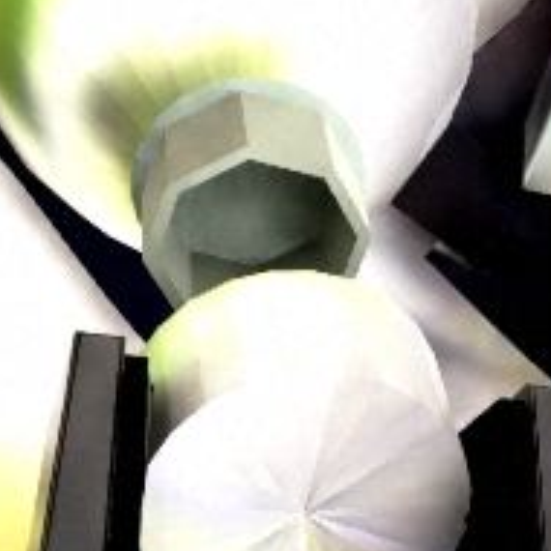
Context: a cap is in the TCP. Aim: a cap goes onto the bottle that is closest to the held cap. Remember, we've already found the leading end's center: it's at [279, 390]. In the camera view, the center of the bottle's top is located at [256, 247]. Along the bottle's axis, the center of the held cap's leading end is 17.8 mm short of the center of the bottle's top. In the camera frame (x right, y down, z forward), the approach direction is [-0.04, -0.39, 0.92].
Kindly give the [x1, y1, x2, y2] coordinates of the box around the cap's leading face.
[128, 261, 428, 510]

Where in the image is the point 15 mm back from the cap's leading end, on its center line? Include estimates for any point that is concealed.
[301, 501]

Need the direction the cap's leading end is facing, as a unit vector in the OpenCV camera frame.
[-0.09, -0.39, 0.92]

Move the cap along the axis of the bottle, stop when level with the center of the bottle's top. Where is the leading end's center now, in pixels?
[265, 283]

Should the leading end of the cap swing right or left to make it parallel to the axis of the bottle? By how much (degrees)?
Right, 3°

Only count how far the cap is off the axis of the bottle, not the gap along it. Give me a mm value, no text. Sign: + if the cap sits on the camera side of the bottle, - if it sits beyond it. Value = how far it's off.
-4.4

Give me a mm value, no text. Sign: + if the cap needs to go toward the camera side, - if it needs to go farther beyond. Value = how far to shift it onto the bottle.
4.4

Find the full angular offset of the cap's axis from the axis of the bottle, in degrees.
3°
